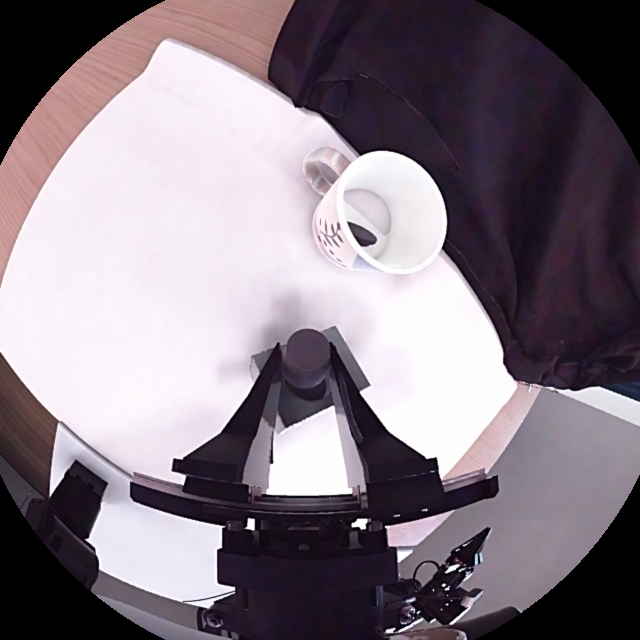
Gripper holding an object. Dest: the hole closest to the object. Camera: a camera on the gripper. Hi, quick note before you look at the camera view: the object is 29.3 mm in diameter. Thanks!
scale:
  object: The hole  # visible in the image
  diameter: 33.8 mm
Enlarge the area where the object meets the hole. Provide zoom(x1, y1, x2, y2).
zoom(250, 310, 380, 440)
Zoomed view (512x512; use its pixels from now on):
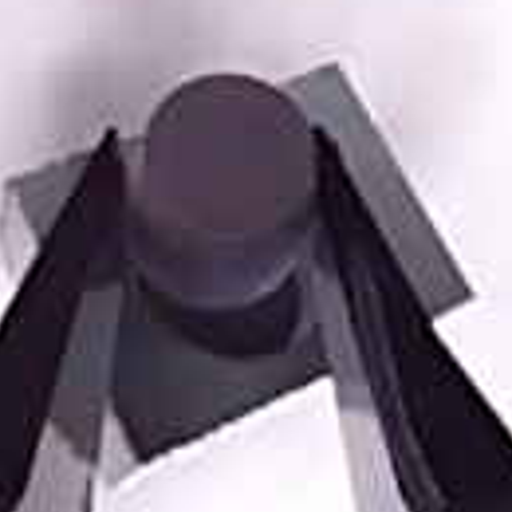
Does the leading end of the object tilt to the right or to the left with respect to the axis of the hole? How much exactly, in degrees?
right, 8°
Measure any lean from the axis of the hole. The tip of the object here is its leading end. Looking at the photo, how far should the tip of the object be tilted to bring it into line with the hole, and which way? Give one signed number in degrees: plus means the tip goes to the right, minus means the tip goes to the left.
-8°
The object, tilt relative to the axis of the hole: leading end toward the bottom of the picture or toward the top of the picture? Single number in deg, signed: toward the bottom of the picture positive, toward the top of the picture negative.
-9
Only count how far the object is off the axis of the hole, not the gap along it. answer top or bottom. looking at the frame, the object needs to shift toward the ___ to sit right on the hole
bottom
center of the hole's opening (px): (236, 257)
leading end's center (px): (213, 216)
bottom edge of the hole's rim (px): (235, 357)
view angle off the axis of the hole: 24°
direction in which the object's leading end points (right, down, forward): [-0.12, 0.40, 0.91]
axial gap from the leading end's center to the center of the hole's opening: 7.3 mm
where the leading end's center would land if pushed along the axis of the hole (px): (204, 232)
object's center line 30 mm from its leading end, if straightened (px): (262, 131)
